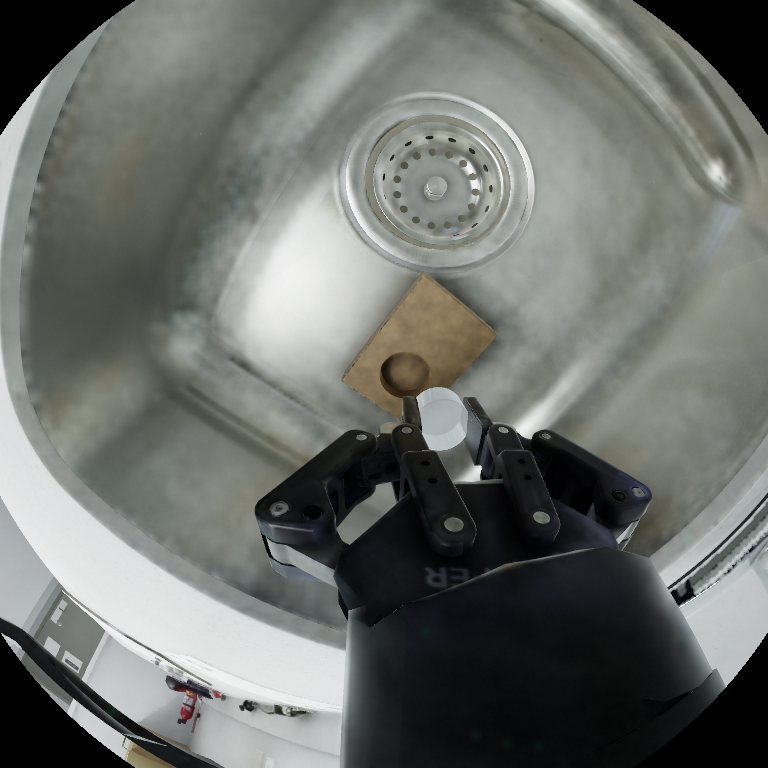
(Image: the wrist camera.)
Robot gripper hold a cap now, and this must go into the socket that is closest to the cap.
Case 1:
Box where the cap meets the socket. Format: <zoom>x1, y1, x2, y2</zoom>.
<zoom>350, 300, 540, 490</zoom>
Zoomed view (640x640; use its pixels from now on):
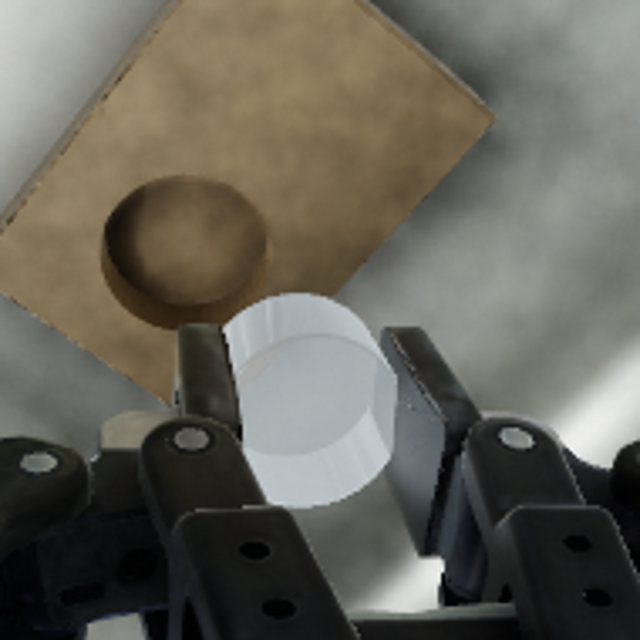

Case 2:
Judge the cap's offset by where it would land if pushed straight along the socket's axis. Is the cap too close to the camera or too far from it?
Too far

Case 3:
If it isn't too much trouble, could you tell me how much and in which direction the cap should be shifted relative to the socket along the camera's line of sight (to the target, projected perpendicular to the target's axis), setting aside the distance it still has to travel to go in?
13.7 mm toward the camera

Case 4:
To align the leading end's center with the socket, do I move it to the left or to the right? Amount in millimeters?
16.8 mm left

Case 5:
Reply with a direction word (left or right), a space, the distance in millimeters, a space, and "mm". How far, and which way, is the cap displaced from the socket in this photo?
right 16.8 mm

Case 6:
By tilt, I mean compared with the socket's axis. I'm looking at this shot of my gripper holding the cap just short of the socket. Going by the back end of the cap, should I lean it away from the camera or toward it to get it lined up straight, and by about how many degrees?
Away from the camera, 6.8°

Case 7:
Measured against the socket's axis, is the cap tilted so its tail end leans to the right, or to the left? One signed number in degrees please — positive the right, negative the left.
4.7

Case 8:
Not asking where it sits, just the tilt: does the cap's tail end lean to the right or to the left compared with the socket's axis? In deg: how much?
4.7° right

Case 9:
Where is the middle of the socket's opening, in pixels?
[185, 255]

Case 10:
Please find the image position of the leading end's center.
[292, 377]

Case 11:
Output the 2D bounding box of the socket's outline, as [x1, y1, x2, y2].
[99, 174, 271, 331]

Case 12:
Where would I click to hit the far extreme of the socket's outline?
[193, 331]

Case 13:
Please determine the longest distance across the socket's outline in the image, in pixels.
172

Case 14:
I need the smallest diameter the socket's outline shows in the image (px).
156

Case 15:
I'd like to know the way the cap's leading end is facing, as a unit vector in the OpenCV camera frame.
[0.00, -0.32, 0.95]

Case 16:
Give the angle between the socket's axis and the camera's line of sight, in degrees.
24.7

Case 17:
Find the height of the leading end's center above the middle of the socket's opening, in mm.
21.9

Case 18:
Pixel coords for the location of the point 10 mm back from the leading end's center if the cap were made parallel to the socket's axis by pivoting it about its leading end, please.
[297, 410]

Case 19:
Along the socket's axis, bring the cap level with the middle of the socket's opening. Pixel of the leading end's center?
[283, 316]
